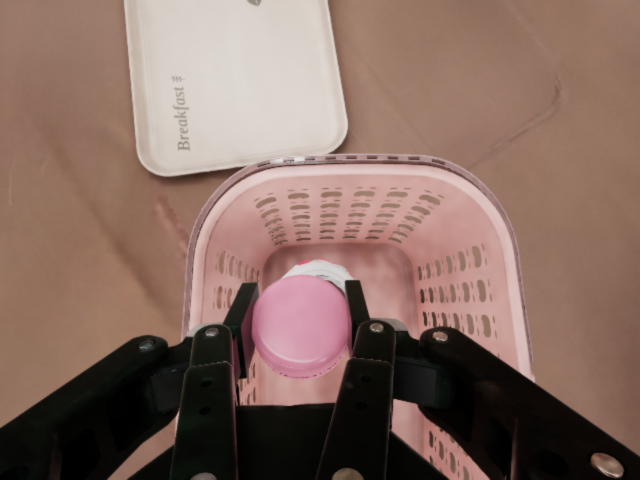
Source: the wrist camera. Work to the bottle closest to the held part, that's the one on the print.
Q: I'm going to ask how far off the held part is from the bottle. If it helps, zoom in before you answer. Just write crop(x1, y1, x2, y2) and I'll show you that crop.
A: crop(250, 240, 410, 400)
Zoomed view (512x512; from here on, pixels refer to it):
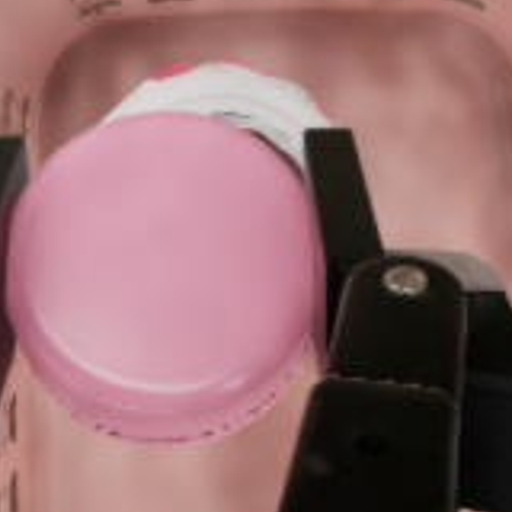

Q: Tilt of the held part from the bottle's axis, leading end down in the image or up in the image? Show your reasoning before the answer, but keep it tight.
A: Leading end at [168, 291]
10 mm back along its center line: [163, 265]
If it were straight, that would be at [165, 300]
The difference has a component of 33.9 px up in the image
At about 8.13 px/mm, that's 33.9 / 8.13 = 4.2 mm
Its tail end leans asin(4.2 / 10) = 25° that way, so its leading end points down in the image
Final answer: down

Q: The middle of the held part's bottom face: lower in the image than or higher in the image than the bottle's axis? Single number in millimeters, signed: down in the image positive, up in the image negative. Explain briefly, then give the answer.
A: Leading end at [168, 291], bottle at [219, 226]
Gap along the axis ≈ 18.4 mm
Pushed straight on, it lands at [173, 278]
Its miss has a component of 52.6 px down in the image
Scale that way ≈ 6.84 px/mm
Offset = 52.6 / 6.84 = 7.7 mm
Final answer: 7.7

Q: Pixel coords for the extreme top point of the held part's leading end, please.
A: [173, 154]

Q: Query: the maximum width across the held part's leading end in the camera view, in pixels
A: 303

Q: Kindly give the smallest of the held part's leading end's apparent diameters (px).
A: 290

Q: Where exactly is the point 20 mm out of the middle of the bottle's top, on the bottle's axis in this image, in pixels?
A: [220, 233]

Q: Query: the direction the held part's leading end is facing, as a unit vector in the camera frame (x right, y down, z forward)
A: [0.02, 0.54, 0.84]

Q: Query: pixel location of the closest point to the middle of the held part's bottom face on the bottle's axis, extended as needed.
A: [220, 233]

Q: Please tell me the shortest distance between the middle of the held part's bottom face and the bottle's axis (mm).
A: 10.3
